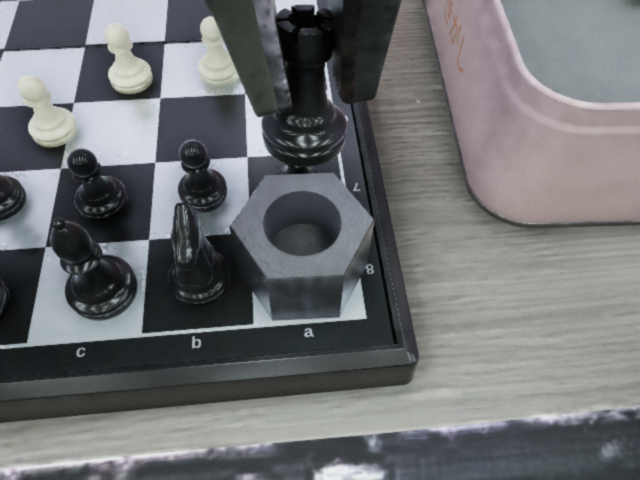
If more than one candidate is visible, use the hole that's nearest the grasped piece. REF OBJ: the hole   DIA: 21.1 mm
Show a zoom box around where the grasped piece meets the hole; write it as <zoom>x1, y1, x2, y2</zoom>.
<zoom>140, 0, 490, 350</zoom>
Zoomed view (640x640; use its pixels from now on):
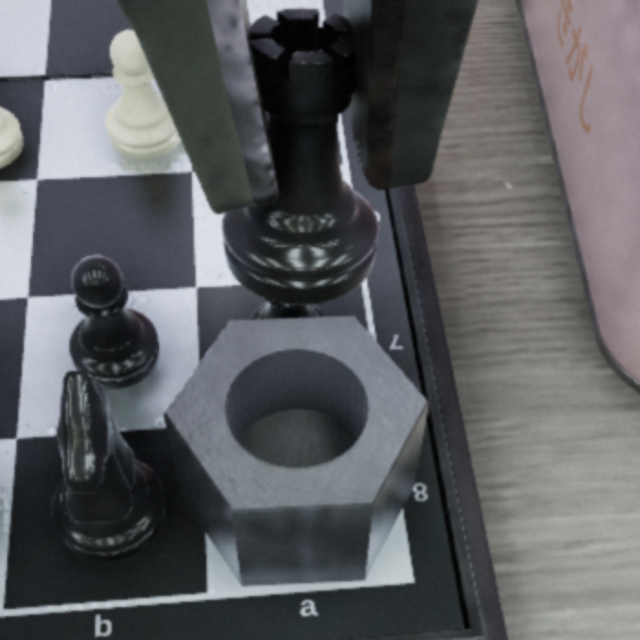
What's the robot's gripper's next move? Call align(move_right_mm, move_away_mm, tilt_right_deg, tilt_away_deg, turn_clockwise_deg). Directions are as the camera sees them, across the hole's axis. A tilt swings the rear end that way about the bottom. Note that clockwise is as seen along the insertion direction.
align(-0.7, 2.6, -2, -9, 0)
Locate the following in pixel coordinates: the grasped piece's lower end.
(299, 258)
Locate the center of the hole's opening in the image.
(296, 406)
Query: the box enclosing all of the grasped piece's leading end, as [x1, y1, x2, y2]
[225, 213, 374, 307]
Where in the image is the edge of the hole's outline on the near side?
(297, 468)
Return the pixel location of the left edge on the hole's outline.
(224, 407)
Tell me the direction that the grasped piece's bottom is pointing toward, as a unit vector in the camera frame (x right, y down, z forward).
[-0.04, 0.66, 0.75]
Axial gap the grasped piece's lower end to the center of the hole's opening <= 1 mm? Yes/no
no
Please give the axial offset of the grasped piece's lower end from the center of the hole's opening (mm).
34
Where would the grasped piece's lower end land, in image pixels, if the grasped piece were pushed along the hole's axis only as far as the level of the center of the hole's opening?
(301, 420)
